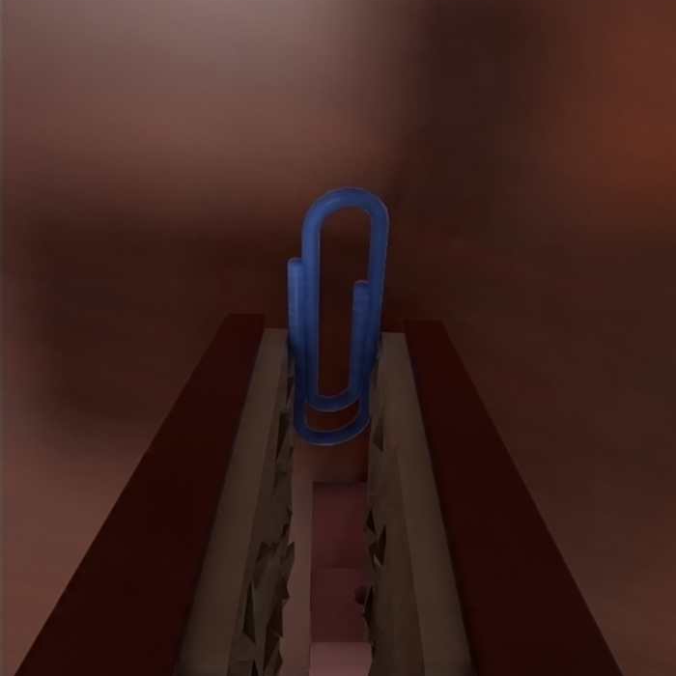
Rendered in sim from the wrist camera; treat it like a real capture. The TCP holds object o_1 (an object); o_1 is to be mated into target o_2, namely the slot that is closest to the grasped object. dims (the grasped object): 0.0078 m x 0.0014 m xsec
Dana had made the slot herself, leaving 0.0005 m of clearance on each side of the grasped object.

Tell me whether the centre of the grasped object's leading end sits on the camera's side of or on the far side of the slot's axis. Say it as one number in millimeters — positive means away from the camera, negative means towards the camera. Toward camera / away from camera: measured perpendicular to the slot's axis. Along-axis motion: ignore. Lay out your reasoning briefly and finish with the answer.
Leading end at (331, 442), slot at (389, 595)
Gap along the axis ≈ 29.7 mm
Pushed straight in, it lands at (322, 581)
Its miss has a component of 4.3 px away from the camera
Scale that way ≈ 7.67 px/mm
Offset = 4.3 / 7.67 = 0.6 mm
Final answer: 0.6
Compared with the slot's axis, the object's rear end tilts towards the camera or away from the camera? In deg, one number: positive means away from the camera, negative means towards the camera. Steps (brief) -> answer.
If it were straight, the object would be seen about 35° from end-on
It's seen about 40° from end-on
Its rear end leans 40 - 35 = 5° away from the camera, so its leading end points towards the camera
Final answer: 5
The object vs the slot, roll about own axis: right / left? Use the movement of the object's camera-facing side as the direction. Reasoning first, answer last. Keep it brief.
Across its leading end, its midline runs from (301, 447) to (361, 437)
Matched to the slot, that would run from (300, 442) to (361, 442)
So it's rolled about 13° right
Final answer: Right
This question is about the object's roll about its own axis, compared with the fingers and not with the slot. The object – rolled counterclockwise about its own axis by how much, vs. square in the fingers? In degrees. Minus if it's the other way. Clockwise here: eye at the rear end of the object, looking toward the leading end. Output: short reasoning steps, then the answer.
Across its leading end, its midline runs from (301, 447) to (361, 437)
Square in the fingers, that would run from (300, 441) to (361, 443)
So it's rolled about 14° counterclockwise
Final answer: 14
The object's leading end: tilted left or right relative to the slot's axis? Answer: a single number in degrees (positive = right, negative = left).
1
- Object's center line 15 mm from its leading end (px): (335, 326)
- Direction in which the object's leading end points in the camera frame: [-0.06, 0.73, 0.68]
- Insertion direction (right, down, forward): [-0.07, 0.68, 0.73]
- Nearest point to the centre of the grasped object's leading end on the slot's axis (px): (417, 458)
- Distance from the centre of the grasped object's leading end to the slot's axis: 8.4 mm
